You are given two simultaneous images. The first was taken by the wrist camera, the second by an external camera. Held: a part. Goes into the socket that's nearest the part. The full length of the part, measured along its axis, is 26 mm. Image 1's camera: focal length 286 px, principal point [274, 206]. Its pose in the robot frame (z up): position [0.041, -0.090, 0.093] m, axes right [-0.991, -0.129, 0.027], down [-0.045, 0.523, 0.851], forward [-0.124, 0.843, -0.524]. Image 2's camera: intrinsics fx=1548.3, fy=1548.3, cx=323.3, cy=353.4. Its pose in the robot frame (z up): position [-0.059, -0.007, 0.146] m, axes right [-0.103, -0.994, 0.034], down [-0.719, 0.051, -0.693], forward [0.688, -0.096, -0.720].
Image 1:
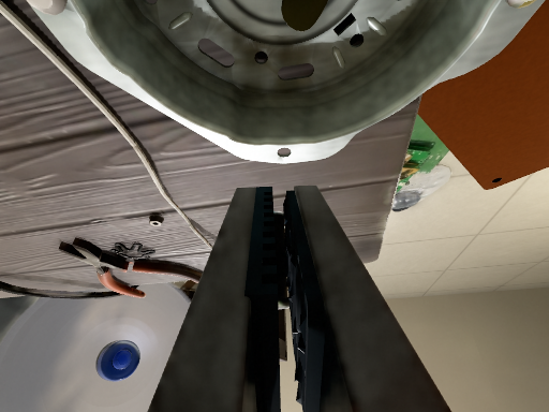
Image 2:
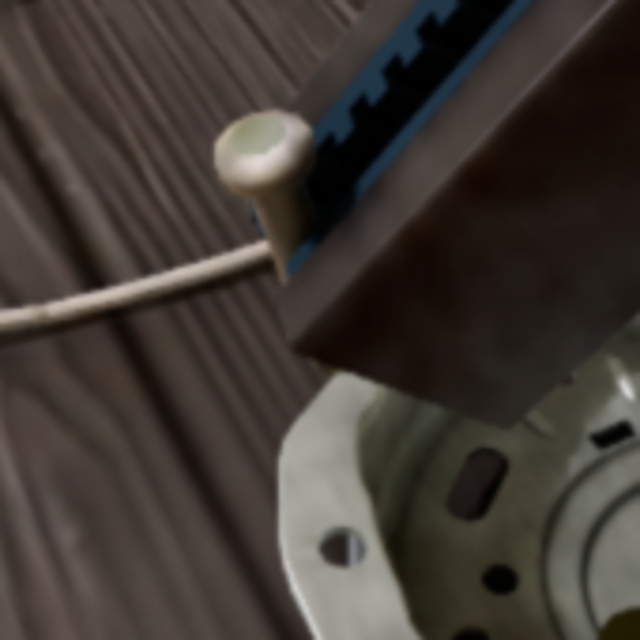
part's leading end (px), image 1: [276, 212]
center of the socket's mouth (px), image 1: [284, 152]
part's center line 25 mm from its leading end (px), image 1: [280, 304]
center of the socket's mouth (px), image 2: [343, 546]
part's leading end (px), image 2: [337, 360]
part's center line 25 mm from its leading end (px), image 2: [262, 145]
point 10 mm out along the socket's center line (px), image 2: [347, 478]
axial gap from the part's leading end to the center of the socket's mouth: 2.22 cm
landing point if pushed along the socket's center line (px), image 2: [328, 522]
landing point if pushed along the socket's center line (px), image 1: [274, 154]
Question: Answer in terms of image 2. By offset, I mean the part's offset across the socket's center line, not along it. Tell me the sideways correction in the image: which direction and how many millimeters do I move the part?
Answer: Right, 1.5 mm
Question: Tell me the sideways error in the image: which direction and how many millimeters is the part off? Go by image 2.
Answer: Left, 1.5 mm
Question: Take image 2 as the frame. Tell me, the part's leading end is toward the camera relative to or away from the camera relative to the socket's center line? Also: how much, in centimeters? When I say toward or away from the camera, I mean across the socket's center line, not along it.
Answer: away, 0.28 cm
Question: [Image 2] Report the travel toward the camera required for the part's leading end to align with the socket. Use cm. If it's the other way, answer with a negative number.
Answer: 0.28
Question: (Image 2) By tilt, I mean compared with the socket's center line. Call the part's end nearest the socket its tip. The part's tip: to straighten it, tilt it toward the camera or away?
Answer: Toward, by 5°.
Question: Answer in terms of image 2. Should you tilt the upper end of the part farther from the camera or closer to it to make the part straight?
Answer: farther
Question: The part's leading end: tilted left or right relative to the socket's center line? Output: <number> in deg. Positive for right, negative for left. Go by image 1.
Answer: 0
